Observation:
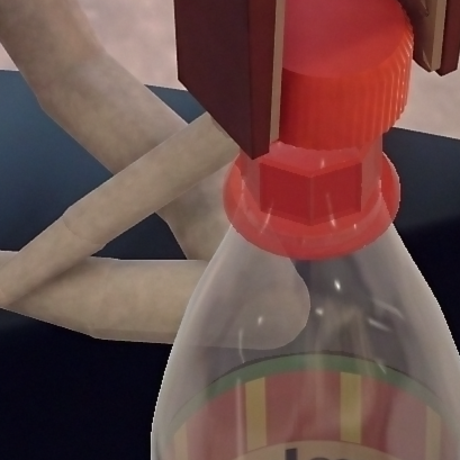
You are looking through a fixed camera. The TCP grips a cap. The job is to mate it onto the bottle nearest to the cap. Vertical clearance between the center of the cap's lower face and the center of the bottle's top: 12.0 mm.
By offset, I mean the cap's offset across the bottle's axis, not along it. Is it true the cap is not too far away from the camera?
Yes

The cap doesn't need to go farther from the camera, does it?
Yes, it does.

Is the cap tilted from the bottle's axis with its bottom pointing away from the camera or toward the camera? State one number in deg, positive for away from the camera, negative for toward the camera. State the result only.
1

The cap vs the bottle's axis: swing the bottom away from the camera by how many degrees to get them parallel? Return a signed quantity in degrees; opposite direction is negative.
-1

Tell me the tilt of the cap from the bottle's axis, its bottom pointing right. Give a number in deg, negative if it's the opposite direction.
-3

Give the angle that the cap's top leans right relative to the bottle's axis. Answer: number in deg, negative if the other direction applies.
3
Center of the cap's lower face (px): [321, 87]
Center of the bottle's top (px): [310, 126]
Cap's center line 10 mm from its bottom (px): [323, 46]
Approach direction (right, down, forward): [-0.03, 0.70, 0.72]
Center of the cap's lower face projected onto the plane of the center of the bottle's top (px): [321, 136]
